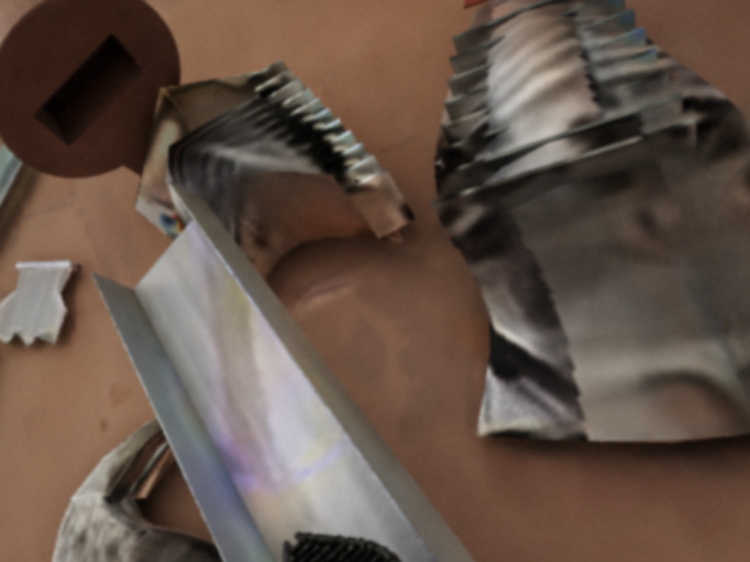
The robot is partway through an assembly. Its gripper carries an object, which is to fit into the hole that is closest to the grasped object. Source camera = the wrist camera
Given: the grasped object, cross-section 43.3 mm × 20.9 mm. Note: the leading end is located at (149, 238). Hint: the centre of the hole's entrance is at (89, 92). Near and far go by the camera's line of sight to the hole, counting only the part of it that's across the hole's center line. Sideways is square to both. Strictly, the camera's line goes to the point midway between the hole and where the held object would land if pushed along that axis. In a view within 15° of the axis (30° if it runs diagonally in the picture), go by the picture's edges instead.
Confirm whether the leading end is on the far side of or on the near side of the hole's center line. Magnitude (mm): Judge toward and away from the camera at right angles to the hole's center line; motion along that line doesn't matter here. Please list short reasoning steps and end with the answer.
Leading end at (149, 238), hole at (89, 92)
Gap along the axis ≈ 68.5 mm
Pushed straight in, it lands at (91, 141)
Its miss has a component of 42.3 px to the far side
Scale that way ≈ 2.13 px/mm
Offset = 42.3 / 2.13 = 19.9 mm
Answer: far side, 19.9 mm

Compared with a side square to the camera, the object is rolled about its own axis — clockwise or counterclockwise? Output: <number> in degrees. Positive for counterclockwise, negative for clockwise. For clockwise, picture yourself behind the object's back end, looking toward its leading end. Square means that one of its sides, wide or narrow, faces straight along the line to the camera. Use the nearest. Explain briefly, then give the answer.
Across its leading end, its midline runs from (112, 282) to (187, 191)
Square to the camera, that would run from (96, 269) to (201, 206)
So it's rolled about 25° counterclockwise
Answer: 25

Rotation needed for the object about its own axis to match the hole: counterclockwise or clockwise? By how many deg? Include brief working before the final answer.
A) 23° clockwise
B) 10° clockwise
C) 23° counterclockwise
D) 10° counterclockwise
Across its leading end, its midline runs from (112, 282) to (187, 191)
Matched to the hole, that would run from (105, 278) to (194, 196)
So it's rolled about 10° counterclockwise
Answer: B

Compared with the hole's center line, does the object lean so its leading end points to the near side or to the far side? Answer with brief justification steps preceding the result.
Leading end at (149, 238)
50 mm back along its center line: (205, 333)
If it were straight, that would be at (207, 336)
The difference has a component of 3.5 px to the near side
At about 1.98 px/mm, that's 3.5 / 1.98 = 1.8 mm
Its back end leans asin(1.8 / 50) = 2° that way, so its leading end points to the far side
Answer: far side
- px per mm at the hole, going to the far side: 2.3
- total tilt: 2°
